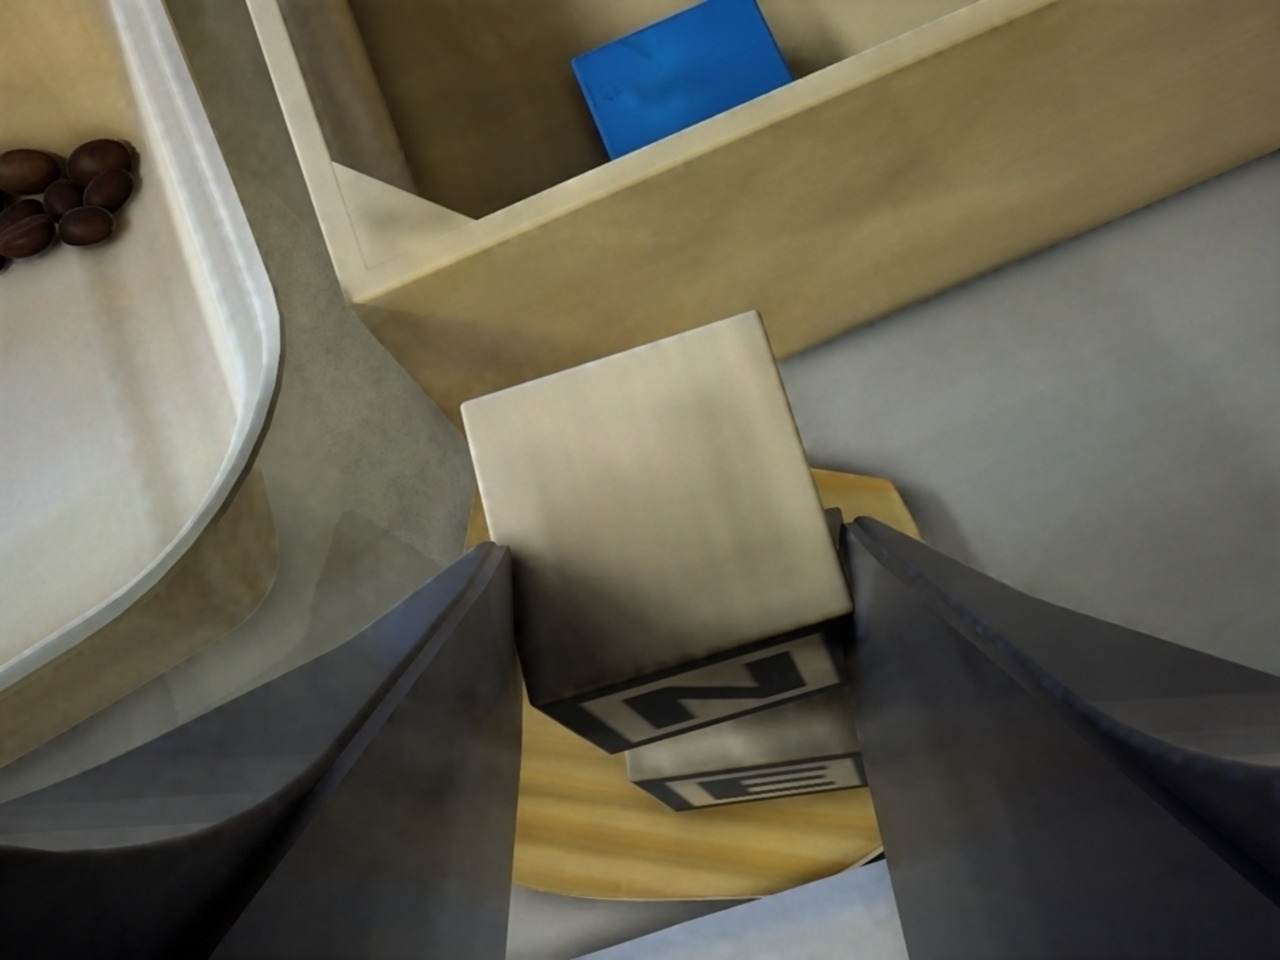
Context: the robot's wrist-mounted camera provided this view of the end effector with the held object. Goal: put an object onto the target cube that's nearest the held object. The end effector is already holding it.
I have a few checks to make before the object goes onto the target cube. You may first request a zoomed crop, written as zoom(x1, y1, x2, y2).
zoom(330, 230, 1000, 900)
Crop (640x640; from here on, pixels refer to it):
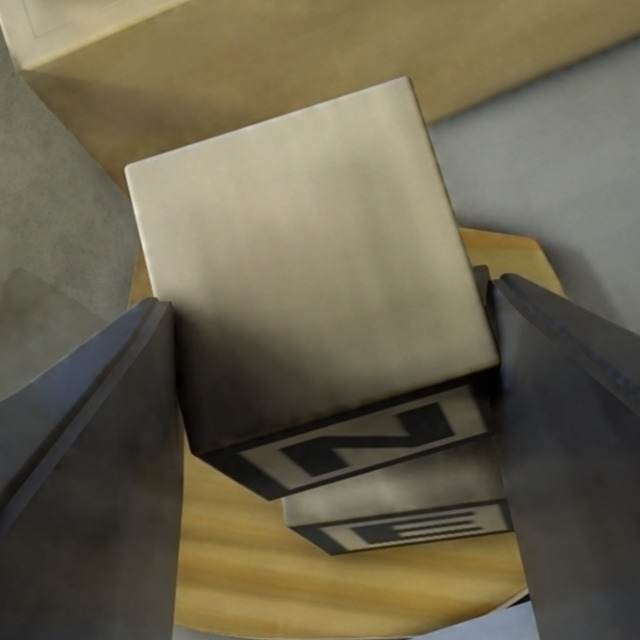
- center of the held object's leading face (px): [356, 340]
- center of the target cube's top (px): [386, 393]
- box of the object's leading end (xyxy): [205, 184, 521, 504]
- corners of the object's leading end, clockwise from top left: [205, 259], [442, 184], [521, 428], [265, 504]
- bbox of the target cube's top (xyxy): [258, 261, 526, 529]
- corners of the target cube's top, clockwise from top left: [258, 299], [488, 261], [526, 495], [282, 529]
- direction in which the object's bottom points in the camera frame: [0.19, 0.32, 0.93]
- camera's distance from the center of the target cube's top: 17.1 cm
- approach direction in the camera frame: [0.20, 0.31, 0.93]
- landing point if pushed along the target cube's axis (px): [376, 371]
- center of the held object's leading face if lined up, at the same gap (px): [368, 363]

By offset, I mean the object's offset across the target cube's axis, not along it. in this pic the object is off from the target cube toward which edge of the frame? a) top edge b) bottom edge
a

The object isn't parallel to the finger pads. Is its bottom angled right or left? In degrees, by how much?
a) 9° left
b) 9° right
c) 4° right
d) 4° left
b

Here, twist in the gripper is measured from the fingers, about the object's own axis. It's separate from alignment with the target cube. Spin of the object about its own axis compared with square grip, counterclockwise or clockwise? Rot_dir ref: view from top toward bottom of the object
counterclockwise

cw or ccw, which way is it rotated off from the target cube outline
ccw

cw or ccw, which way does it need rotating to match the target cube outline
cw
